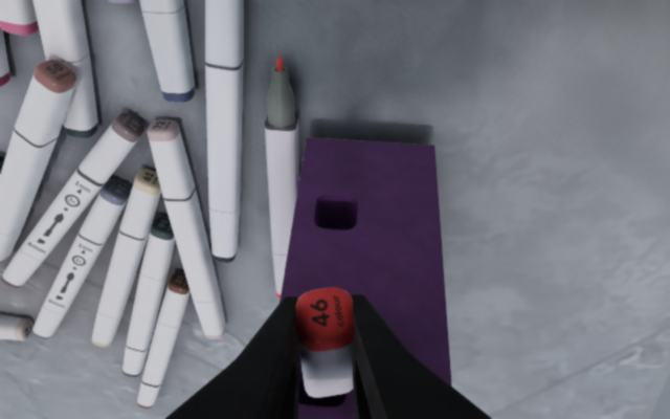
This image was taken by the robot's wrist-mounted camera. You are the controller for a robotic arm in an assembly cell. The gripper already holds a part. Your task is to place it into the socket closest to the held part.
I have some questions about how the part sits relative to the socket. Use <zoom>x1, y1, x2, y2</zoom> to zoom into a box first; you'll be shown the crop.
<zoom>280, 259, 440, 419</zoom>
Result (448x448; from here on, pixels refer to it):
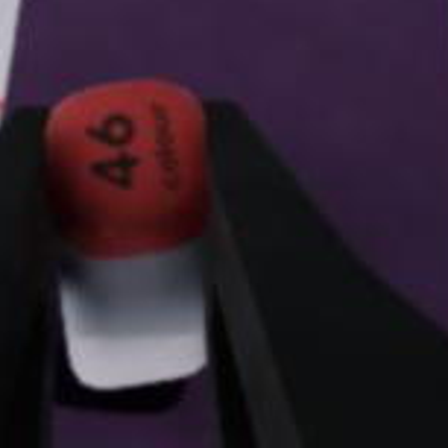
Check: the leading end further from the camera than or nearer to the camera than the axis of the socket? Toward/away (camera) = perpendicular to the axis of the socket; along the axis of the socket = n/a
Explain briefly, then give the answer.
Leading end at (135, 310), socket at (114, 333)
Gap along the axis ≈ 14.1 mm
Pushed straight in, it lands at (135, 355)
Its miss has a component of 23.0 px nearer to the camera
Scale that way ≈ 9.29 px/mm
Offset = 23.0 / 9.29 = 2.5 mm
Answer: nearer
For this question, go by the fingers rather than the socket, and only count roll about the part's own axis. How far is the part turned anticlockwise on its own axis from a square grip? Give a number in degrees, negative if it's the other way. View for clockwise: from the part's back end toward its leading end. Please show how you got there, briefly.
Across its leading end, its midline runs from (64, 321) to (205, 300)
Square in the fingers, that would run from (64, 312) to (206, 309)
So it's rolled about 7° anticlockwise
Answer: 7
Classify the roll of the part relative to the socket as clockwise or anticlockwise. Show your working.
Across its leading end, its midline runs from (64, 321) to (205, 300)
Matched to the socket, that would run from (64, 305) to (206, 316)
So it's rolled about 13° anticlockwise
Answer: anticlockwise
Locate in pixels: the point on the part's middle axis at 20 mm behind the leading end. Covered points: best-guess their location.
(132, 235)
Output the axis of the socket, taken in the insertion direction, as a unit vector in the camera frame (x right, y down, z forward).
[-0.01, 0.61, 0.79]
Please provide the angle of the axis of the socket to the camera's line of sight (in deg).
18
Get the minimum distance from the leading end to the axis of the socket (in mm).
3.3
